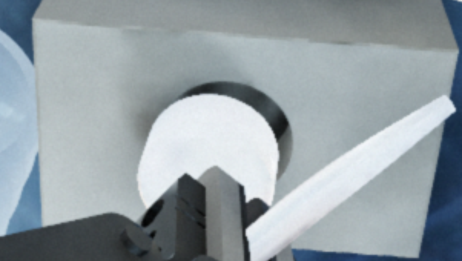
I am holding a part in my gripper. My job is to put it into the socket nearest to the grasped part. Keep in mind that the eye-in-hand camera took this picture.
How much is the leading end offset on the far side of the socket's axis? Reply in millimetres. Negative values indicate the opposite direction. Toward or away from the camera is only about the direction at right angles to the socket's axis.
0
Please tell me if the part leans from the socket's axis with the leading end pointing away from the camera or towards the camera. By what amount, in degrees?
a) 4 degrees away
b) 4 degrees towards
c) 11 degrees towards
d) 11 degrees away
b
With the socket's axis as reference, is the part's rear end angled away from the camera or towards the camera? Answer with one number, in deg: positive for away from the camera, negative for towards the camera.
4
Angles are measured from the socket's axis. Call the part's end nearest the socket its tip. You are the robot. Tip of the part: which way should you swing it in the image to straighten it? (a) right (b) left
b
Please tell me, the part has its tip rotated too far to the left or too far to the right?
Too far to the right.
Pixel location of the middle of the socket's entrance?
(224, 143)
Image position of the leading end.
(213, 148)
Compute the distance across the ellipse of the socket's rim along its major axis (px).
136 px
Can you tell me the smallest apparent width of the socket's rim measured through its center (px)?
119 px
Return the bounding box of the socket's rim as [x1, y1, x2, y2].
[157, 81, 293, 201]
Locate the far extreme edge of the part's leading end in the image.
(208, 199)
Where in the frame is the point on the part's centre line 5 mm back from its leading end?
(211, 159)
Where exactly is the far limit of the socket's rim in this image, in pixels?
(217, 200)
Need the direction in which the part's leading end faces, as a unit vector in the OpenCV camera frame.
[0.11, -0.60, 0.79]
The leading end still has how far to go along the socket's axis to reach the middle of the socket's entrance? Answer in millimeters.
2 mm
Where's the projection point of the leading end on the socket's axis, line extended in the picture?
(224, 148)
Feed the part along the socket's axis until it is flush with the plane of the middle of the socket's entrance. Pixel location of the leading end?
(214, 143)
